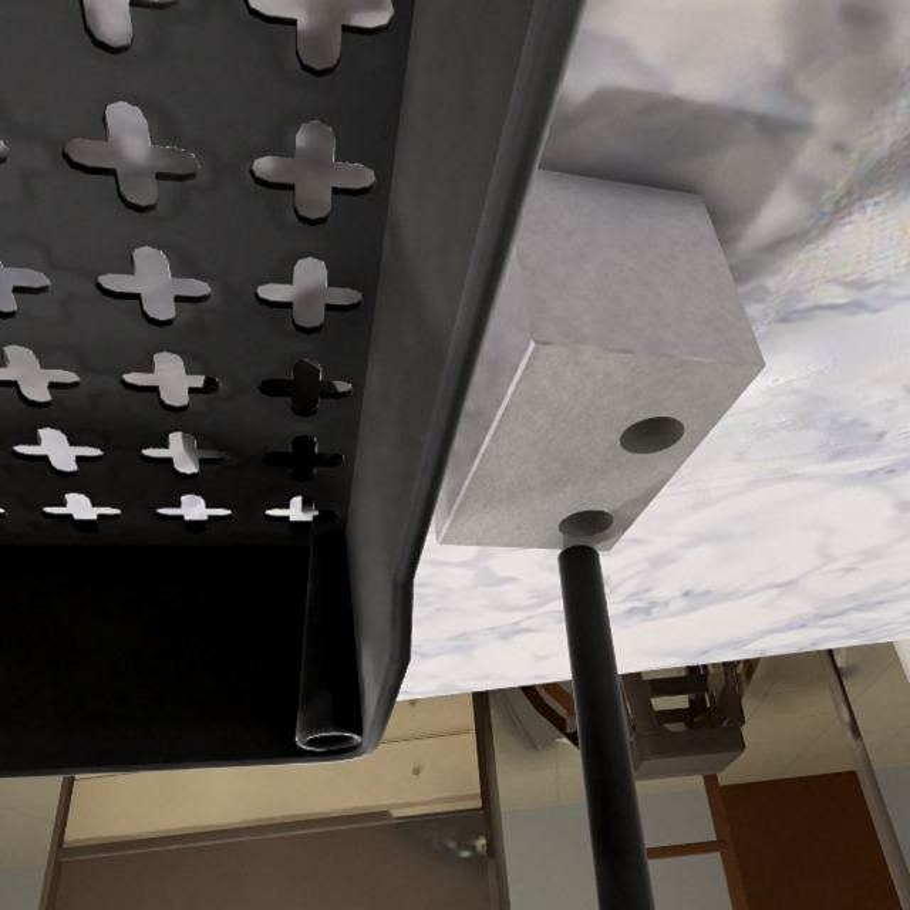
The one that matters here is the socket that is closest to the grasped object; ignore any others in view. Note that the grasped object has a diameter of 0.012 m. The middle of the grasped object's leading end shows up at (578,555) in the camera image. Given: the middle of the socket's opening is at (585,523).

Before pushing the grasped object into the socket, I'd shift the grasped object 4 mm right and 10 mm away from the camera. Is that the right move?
Not yet. That move goes the wrong way. Swing the grasped object's rear end 2 degrees right and 7 degrees away from the camera, pivoting on its leading end. Shift the grasped object 4 mm right and 10 mm toward the camera. Then slide it straight in.
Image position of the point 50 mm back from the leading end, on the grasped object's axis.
(601,724)
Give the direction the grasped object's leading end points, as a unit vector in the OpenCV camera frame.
[-0.02, -0.76, 0.65]
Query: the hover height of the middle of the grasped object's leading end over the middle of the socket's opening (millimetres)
4 mm
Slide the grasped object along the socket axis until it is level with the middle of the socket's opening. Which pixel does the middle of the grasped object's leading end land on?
(575,542)
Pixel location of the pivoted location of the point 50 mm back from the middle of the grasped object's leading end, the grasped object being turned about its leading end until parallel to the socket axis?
(610,731)
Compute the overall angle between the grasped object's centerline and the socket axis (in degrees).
8 degrees
